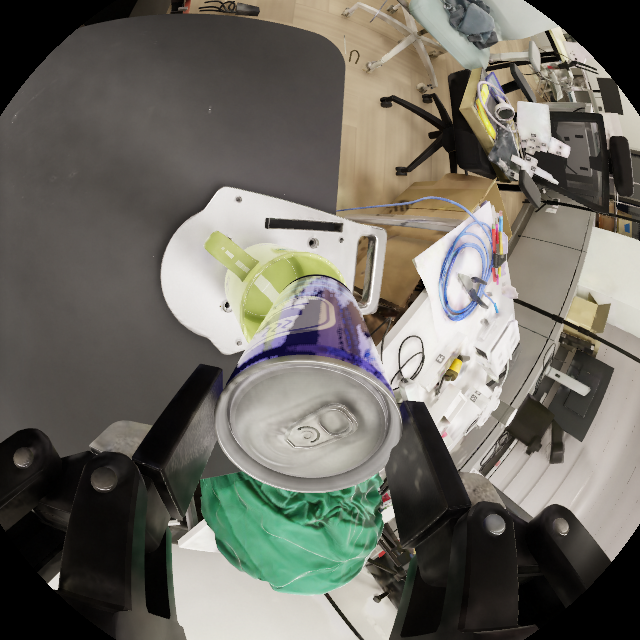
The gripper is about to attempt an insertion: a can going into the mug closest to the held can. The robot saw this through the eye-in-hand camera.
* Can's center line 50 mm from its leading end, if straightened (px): x=363, y=349
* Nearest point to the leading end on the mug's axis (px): x=315, y=325

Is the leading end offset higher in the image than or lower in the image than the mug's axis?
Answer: Higher
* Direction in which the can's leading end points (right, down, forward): [0.01, -0.34, 0.94]
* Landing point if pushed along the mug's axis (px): x=299, y=302

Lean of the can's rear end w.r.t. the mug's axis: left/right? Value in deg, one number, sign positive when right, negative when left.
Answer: -27

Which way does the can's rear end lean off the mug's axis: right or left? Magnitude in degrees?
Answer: Left, 27 degrees
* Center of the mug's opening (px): x=299, y=311
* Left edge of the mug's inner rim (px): x=244, y=321
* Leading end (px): x=316, y=315
